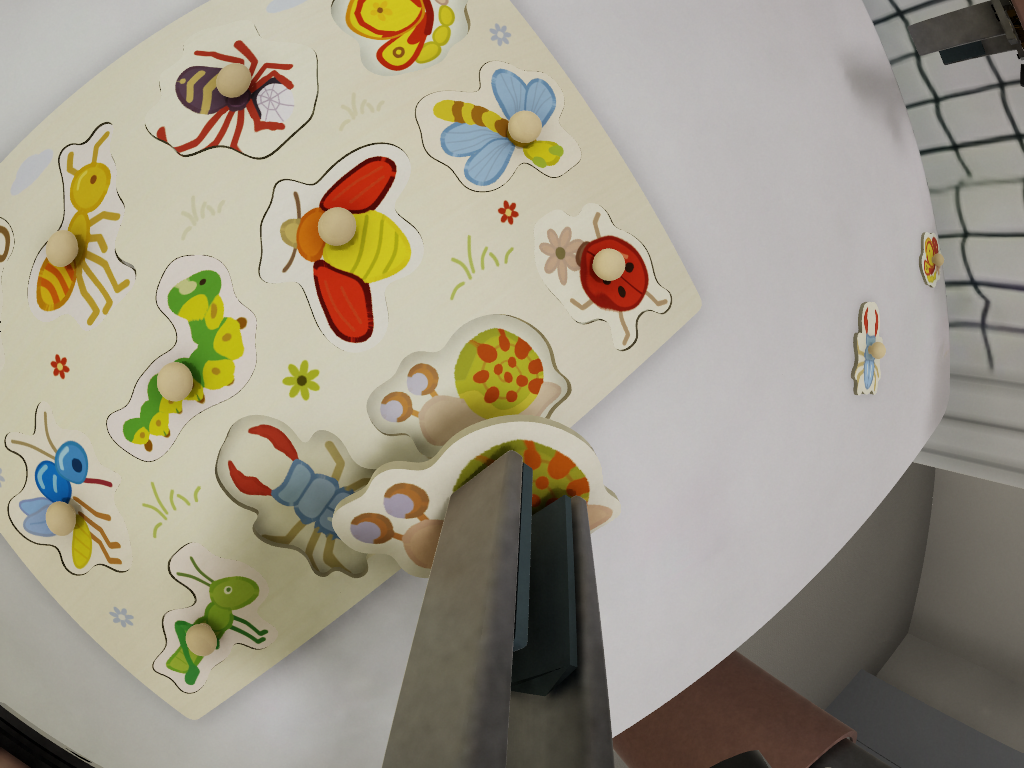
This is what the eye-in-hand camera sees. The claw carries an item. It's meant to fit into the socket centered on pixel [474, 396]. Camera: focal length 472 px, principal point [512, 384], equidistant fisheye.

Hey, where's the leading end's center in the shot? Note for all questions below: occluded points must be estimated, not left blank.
[476, 511]
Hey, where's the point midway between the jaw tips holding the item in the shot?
[518, 501]
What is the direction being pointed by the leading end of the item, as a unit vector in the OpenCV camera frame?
[-0.13, -0.41, 0.90]
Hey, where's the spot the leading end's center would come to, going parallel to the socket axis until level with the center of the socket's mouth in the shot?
[437, 463]
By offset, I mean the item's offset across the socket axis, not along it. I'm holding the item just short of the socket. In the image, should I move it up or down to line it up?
up
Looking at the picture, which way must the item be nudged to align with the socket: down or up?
Up
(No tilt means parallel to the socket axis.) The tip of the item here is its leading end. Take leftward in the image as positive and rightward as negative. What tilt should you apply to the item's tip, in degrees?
13°
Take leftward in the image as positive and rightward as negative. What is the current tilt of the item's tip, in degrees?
-13°
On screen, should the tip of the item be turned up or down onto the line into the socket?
down
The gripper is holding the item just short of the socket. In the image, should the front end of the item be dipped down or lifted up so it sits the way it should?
down
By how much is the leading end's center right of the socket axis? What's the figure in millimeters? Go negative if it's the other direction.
-14.1
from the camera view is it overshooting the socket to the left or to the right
to the left
